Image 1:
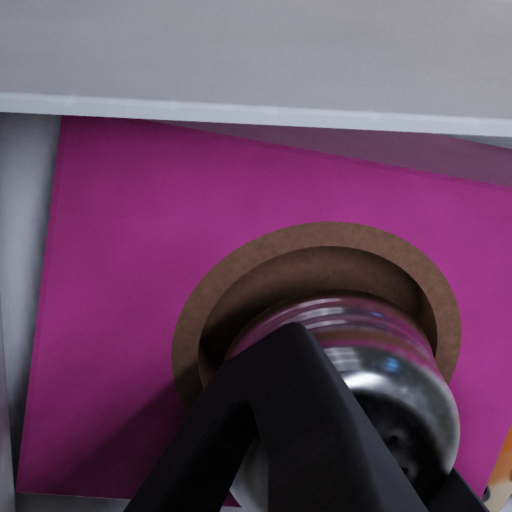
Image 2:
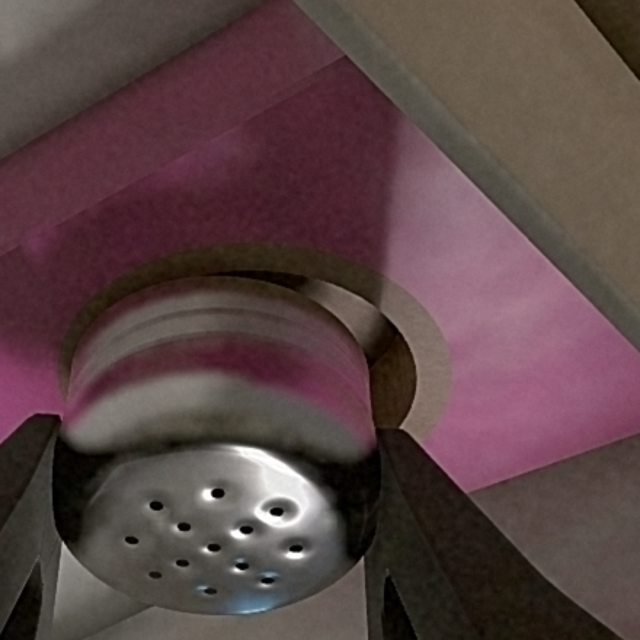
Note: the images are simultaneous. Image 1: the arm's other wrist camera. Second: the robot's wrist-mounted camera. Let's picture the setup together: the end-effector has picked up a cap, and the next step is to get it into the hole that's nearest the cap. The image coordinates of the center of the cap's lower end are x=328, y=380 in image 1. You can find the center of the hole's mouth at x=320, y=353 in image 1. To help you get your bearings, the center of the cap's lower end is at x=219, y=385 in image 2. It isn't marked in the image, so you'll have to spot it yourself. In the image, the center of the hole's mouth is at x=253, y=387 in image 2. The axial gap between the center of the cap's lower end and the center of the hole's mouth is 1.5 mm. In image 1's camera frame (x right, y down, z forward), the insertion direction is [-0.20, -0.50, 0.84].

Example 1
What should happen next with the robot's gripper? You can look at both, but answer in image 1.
Swing the cap's tail end 2° right, pivoting on its leading end. Shift the cap 4.3 mm towards the camera. Then push it straight in.
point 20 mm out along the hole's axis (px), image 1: x=342, y=433
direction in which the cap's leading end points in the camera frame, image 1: [-0.17, -0.52, 0.83]
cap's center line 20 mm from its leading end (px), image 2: x=214, y=537
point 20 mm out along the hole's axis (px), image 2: x=252, y=540
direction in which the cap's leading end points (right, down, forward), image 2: [0.03, -0.62, 0.78]
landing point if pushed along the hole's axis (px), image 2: x=219, y=375
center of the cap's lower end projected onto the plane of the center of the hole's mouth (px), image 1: x=326, y=375
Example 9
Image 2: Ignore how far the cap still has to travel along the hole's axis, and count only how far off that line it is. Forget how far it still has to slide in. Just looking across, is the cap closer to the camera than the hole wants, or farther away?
closer
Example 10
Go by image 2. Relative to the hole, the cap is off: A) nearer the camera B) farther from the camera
A
